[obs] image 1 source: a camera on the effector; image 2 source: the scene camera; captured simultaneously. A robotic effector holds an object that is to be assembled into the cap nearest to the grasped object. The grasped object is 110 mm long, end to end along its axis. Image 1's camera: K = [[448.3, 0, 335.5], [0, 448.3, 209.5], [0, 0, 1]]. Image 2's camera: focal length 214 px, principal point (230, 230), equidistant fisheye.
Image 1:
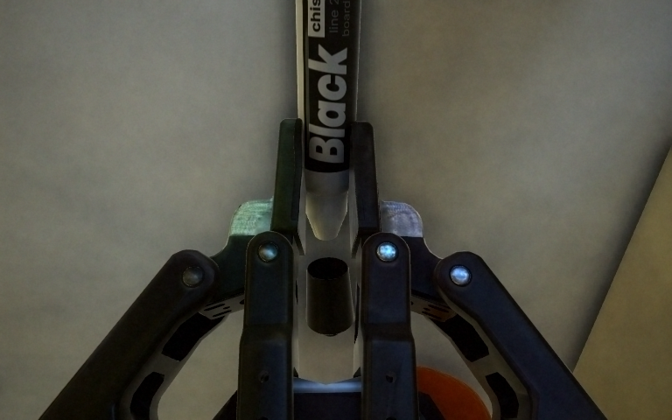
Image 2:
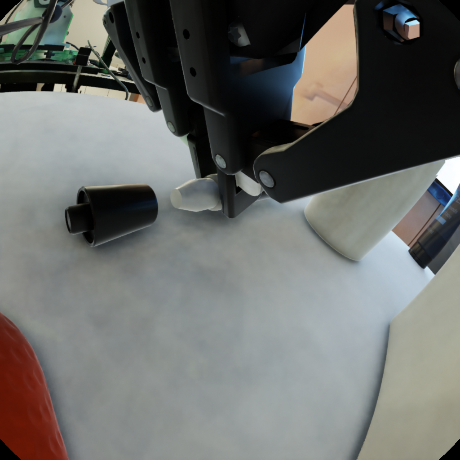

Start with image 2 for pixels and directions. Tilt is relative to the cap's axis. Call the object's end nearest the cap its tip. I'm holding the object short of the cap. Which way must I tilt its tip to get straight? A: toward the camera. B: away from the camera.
A
